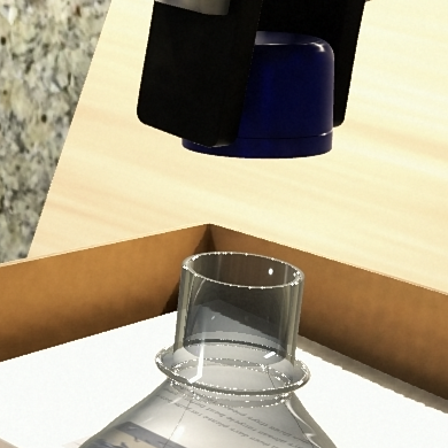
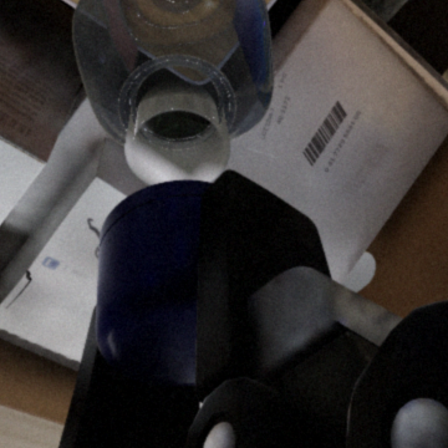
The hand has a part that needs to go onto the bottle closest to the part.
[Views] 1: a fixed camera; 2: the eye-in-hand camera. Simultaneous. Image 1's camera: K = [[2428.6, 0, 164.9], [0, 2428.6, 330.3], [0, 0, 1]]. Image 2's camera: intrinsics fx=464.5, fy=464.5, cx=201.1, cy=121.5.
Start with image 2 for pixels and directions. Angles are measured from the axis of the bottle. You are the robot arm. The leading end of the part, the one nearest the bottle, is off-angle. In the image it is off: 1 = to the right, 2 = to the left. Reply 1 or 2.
2
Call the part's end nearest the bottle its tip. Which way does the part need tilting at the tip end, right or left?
Right
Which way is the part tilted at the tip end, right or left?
Left
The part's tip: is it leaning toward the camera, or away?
toward
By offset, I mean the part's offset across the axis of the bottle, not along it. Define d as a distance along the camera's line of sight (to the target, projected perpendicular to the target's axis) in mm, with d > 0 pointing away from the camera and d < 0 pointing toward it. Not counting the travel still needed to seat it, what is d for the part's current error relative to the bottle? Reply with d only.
4.0
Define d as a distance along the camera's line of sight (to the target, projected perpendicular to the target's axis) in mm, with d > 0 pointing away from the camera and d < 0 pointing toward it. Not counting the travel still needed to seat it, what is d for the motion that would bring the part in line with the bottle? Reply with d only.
-4.0
